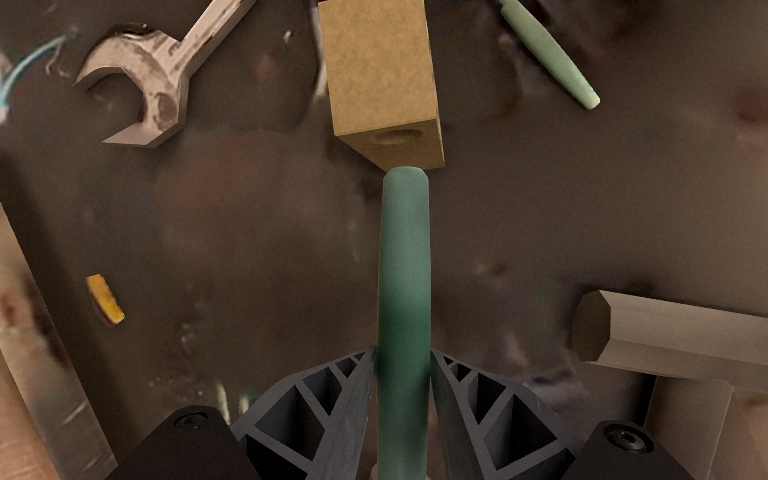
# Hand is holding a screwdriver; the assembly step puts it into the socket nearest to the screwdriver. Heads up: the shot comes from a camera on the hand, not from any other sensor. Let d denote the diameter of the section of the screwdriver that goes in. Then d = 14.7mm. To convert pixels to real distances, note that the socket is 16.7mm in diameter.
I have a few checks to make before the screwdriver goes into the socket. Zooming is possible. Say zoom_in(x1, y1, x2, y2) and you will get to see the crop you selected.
zoom_in(280, 100, 570, 390)
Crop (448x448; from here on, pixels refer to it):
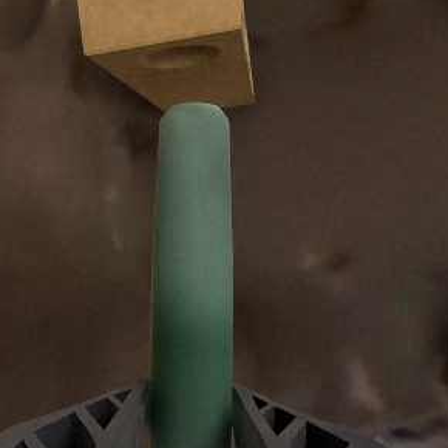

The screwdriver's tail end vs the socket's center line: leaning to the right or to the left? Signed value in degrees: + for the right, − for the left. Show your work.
Leading end at (194, 105)
50 mm back along its center line: (189, 356)
If it were straight, that would be at (223, 348)
The difference has a component of 33.8 px to the left
At about 5.01 px/mm, that's 33.8 / 5.01 = 6.7 mm
Its tail end leans asin(6.7 / 50) = 8° that way, so its leading end points to the right
Answer: -8

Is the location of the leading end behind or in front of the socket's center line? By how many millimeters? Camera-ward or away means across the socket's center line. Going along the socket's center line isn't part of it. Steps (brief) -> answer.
Leading end at (194, 105), socket at (179, 57)
Gap along the axis ≈ 9.5 mm
Pushed straight in, it lands at (189, 58)
Its miss has a component of 2.0 px away from the viewer
Scale that way ≈ 1.2 px/mm
Offset = 2.0 / 1.2 = 1.7 mm
Answer: 1.7 mm behind

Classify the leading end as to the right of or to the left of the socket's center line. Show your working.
Leading end at (194, 105), socket at (179, 57)
Gap along the axis ≈ 9.5 mm
Pushed straight in, it lands at (189, 58)
Its miss has a component of 9.9 px to the right
Scale that way ≈ 5.0 px/mm
Offset = 9.9 / 5.0 = 2.0 mm
Answer: Right

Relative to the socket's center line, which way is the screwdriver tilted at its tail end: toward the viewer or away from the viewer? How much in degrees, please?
8° toward

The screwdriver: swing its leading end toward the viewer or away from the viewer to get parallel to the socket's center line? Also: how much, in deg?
8° toward

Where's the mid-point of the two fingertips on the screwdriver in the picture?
(190, 391)

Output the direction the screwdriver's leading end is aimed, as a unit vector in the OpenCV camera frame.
[0.02, -1.00, 0.09]
